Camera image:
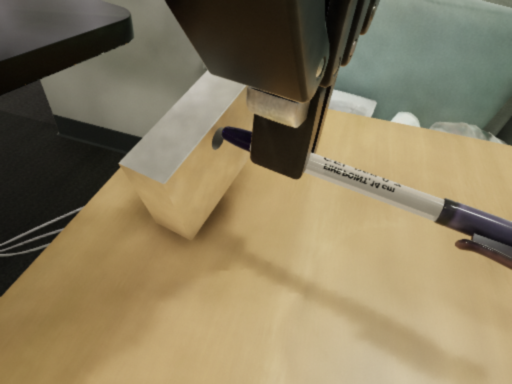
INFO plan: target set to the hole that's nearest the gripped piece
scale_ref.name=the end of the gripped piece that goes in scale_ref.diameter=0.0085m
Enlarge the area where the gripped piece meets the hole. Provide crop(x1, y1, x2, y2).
crop(180, 70, 280, 170)
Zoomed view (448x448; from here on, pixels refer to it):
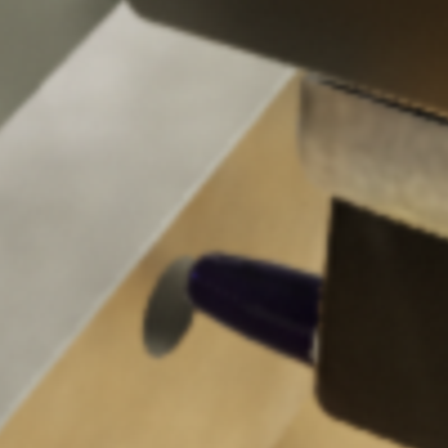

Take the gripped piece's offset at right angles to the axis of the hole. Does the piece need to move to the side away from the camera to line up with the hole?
Yes
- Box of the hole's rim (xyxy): [142, 255, 200, 358]
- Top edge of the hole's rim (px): [190, 256]
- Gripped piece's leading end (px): [194, 276]
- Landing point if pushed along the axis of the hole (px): [161, 264]
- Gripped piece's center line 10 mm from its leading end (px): [286, 310]
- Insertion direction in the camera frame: [-0.88, -0.38, 0.29]

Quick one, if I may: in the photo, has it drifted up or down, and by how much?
Up, 3.5 mm

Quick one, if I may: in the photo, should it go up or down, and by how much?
Down, 3.5 mm
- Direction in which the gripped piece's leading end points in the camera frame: [-0.88, -0.37, 0.28]
